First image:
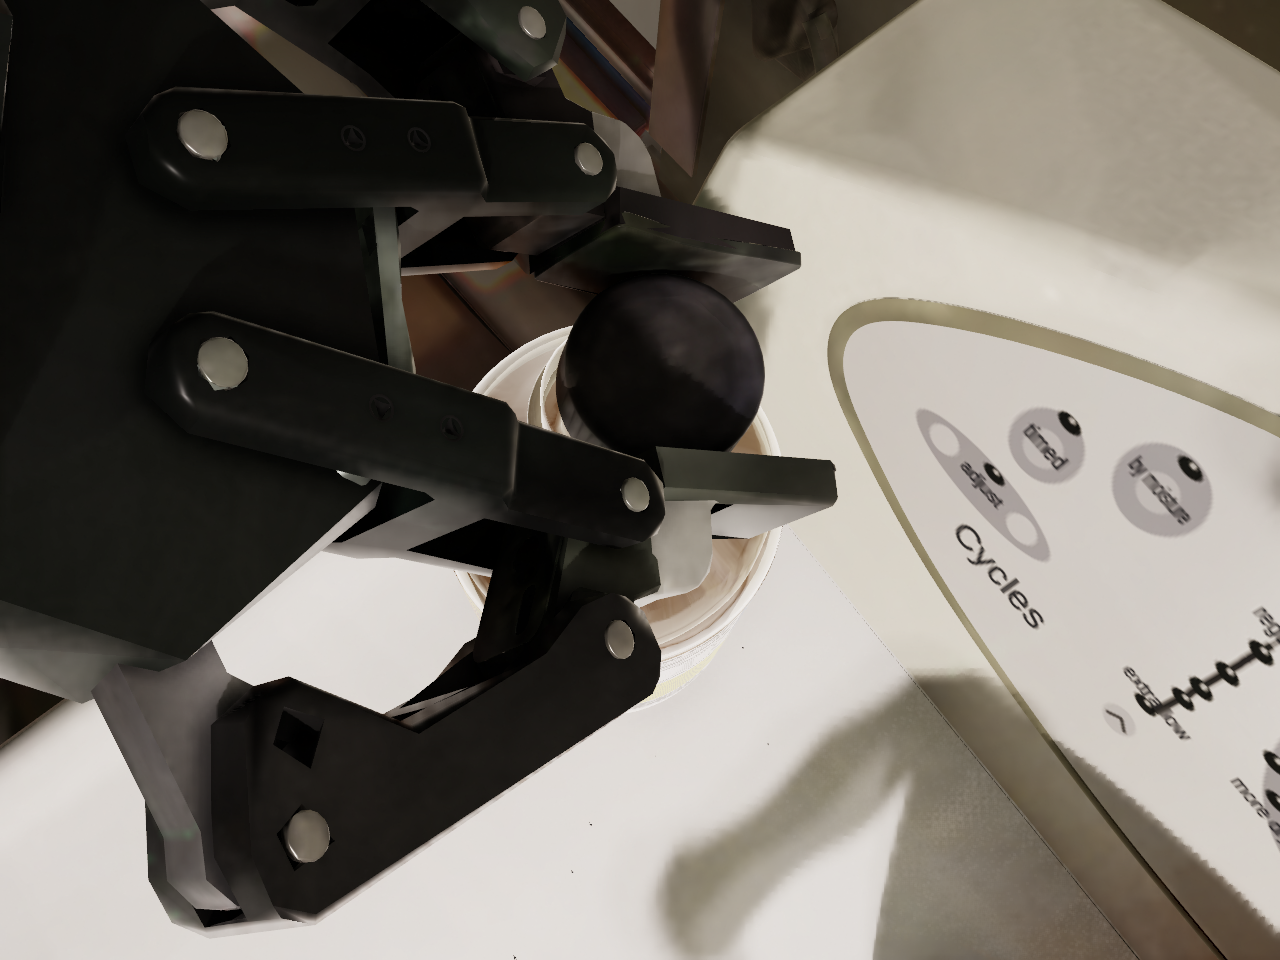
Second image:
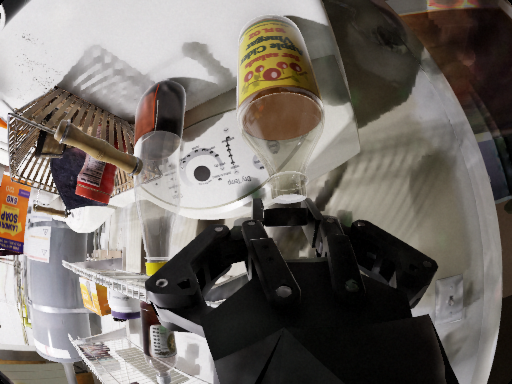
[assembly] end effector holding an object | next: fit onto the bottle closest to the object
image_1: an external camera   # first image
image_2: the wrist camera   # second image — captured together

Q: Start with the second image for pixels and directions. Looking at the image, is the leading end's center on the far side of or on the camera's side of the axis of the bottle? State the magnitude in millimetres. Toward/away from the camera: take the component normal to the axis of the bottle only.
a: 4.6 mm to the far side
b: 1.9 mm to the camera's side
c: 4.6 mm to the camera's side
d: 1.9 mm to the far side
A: a
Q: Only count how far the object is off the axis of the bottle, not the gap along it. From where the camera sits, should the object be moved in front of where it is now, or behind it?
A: in front
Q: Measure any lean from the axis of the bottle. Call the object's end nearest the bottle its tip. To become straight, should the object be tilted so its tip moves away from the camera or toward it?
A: It should be tilted so its tip moves away from the camera.
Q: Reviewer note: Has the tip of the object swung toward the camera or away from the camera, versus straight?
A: The tip has swung 7° toward the camera.
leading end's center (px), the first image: (653,389)
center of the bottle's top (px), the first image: (617,391)
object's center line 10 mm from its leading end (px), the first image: (665,369)
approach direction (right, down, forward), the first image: [-0.03, 0.25, 0.97]
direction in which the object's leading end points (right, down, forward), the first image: [-0.16, 0.24, 0.96]
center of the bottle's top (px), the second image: (289,199)
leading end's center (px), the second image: (285,209)
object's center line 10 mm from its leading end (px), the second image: (285,223)
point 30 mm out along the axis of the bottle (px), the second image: (292,243)
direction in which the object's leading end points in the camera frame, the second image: [-0.02, -0.99, 0.17]
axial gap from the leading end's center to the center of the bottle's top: 5.8 mm
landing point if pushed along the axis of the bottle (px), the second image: (284,201)
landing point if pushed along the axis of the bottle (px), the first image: (652,401)
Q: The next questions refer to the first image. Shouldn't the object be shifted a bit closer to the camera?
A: No
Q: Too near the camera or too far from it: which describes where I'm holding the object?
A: Too near the camera.
